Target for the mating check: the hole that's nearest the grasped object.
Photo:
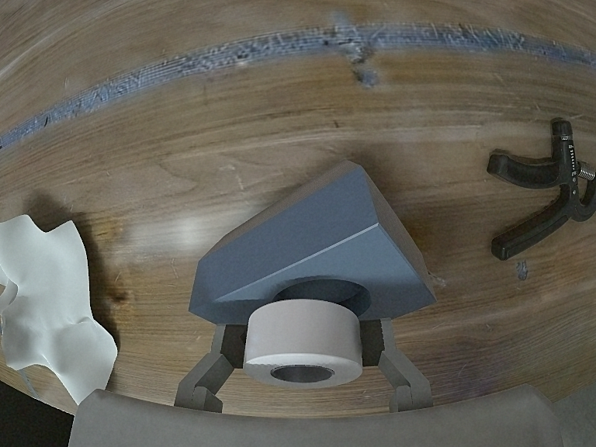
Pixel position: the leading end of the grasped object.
(303, 326)

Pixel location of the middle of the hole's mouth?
(321, 306)

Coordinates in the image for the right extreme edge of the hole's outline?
(371, 302)

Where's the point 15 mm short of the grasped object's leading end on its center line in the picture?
(303, 354)

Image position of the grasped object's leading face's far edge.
(306, 346)

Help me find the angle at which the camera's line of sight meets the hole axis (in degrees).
62.4

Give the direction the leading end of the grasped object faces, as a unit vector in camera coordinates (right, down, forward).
[0.03, -0.70, 0.71]

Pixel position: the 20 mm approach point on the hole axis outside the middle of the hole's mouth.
(324, 341)

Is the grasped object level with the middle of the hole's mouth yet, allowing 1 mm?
No

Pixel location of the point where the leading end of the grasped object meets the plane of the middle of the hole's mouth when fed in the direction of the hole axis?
(302, 300)

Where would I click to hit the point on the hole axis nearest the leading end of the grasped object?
(323, 331)

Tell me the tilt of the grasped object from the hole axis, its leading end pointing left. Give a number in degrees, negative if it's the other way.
-3.0

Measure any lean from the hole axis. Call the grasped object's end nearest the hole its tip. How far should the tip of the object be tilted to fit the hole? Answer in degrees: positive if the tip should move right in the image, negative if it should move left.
-3.0°

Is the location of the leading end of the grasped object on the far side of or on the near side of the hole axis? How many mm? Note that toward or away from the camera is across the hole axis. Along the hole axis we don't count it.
8 mm to the near side

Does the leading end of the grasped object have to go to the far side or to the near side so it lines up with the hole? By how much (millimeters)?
8 mm to the far side

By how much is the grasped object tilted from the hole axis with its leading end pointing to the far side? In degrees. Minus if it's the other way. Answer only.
2.0
